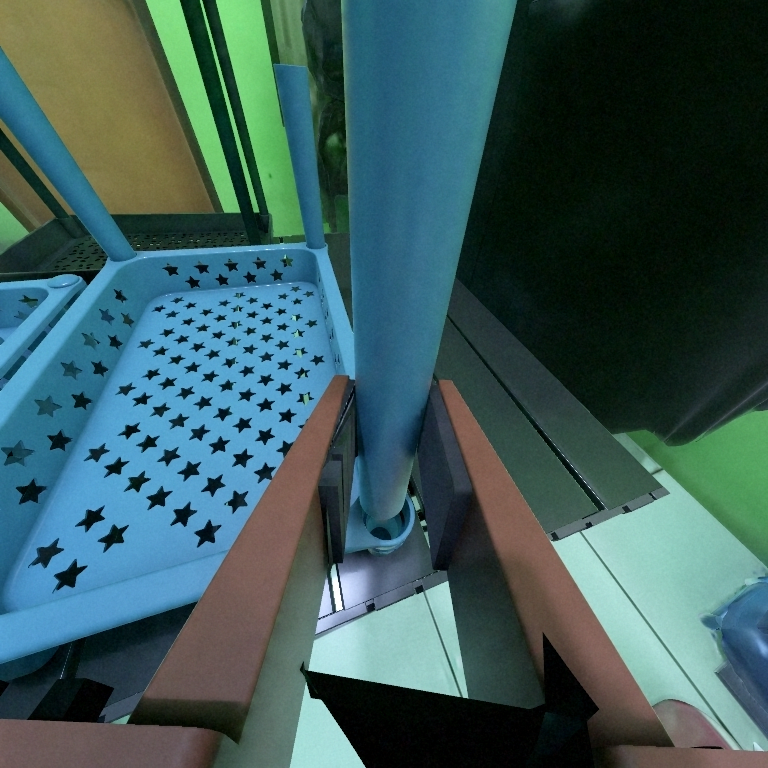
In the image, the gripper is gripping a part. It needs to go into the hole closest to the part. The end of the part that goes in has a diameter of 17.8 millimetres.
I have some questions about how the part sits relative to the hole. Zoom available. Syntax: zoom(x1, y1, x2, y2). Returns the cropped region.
zoom(240, 350, 470, 580)
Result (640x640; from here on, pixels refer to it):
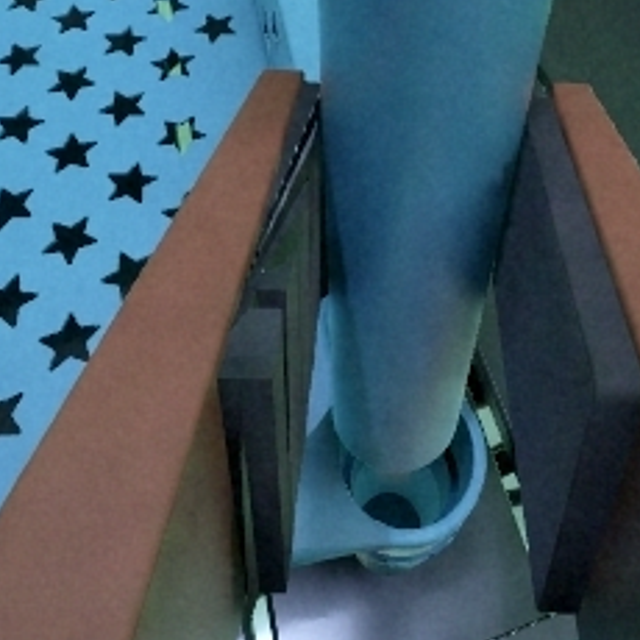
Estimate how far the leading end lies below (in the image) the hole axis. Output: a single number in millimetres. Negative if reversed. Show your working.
Leading end at [395, 413], hole at [407, 451]
Gap along the axis ≈ 6.2 mm
Pushed straight in, it lands at [393, 425]
Its miss has a component of 25.8 px toward the top of the picture
Scale that way ≈ 7.34 px/mm
Offset = 25.8 / 7.34 = 3.5 mm
So: -3.5
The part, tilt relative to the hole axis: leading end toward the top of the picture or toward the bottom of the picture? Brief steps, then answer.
Leading end at [395, 413]
50 mm back along its center line: [419, 145]
If it were straight, that would be at [422, 245]
The difference has a component of 108.3 px toward the top of the picture
At about 9.16 px/mm, that's 108.3 / 9.16 = 11.8 mm
Its tail end leans asin(11.8 / 50) = 14° that way, so its leading end points toward the bottom of the picture
So: down
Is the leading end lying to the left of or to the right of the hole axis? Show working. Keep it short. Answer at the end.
Leading end at [395, 413], hole at [407, 451]
Gap along the axis ≈ 6.2 mm
Pushed straight in, it lands at [393, 425]
Its miss has a component of 14.0 px to the left
Scale that way ≈ 6.8 px/mm
Offset = 14.0 / 6.8 = 2.1 mm
So: left
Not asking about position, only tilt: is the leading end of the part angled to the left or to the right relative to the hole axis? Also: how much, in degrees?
0°
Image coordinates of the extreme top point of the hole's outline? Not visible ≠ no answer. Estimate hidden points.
[406, 382]
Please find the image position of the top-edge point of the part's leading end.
[394, 357]
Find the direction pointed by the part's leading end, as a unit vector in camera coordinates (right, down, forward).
[-0.05, 0.80, 0.60]
